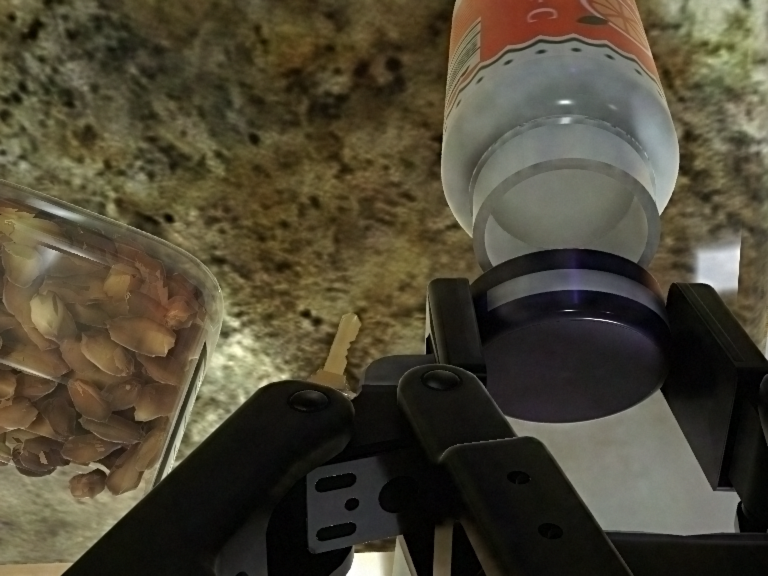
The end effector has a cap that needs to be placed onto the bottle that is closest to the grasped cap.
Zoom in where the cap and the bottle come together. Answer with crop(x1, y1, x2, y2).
crop(318, 40, 768, 490)
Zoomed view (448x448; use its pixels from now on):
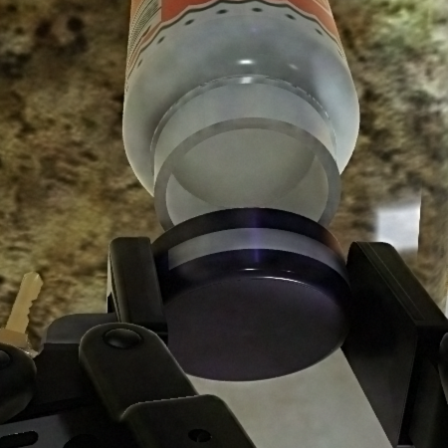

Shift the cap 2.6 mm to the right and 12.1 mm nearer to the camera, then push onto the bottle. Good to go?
Not yet. Tilt the cap's tail end 13° nearer to the camera, pivoting on its leading end. Then make that move, and slide it straight on.
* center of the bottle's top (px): (246, 196)
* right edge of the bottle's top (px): (342, 186)
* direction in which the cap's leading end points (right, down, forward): [0.04, -0.79, 0.61]
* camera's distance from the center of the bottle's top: 17.9 cm
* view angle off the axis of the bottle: 36°
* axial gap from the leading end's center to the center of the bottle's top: 7.6 mm
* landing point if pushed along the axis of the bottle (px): (237, 245)
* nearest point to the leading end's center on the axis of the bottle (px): (248, 220)
